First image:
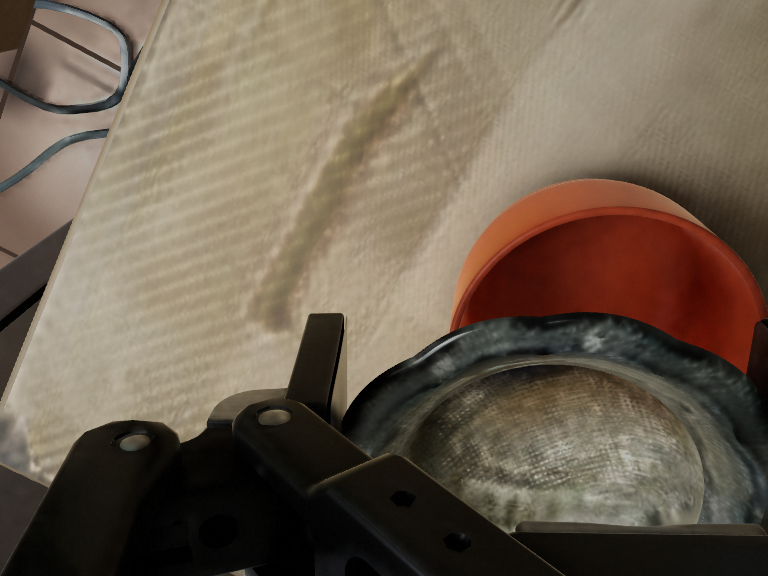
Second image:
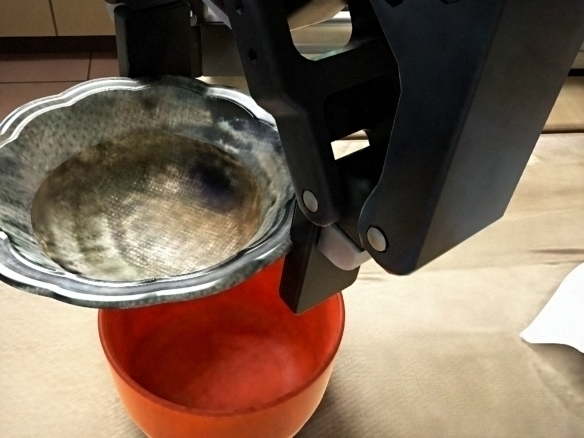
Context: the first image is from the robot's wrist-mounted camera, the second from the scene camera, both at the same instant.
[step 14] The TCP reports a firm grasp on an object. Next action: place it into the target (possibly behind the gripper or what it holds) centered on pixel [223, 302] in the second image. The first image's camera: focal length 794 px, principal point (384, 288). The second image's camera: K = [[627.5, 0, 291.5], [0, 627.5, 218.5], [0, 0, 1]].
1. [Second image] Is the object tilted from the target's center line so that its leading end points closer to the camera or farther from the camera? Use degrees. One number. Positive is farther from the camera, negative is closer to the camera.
-1.0

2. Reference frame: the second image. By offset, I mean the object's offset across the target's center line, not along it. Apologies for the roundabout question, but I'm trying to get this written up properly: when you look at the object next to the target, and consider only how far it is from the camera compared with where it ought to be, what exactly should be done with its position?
Move it closer to the camera

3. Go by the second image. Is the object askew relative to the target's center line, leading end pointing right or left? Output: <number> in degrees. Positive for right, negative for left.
0.0
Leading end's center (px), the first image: (541, 452)
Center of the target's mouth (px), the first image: (605, 359)
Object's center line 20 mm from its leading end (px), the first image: (549, 509)
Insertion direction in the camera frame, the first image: [0.08, -0.38, 0.92]
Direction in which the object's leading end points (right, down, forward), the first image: [0.10, -0.38, 0.92]
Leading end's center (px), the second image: (153, 244)
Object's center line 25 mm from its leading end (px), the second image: (145, 178)
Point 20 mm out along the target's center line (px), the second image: (223, 259)
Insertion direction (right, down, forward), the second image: [-0.07, 0.71, 0.70]
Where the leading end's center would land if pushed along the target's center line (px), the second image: (158, 287)
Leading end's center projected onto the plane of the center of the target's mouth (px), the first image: (532, 406)

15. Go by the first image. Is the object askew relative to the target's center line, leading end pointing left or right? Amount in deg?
Right, 0.7°

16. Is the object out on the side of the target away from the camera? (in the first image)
Yes
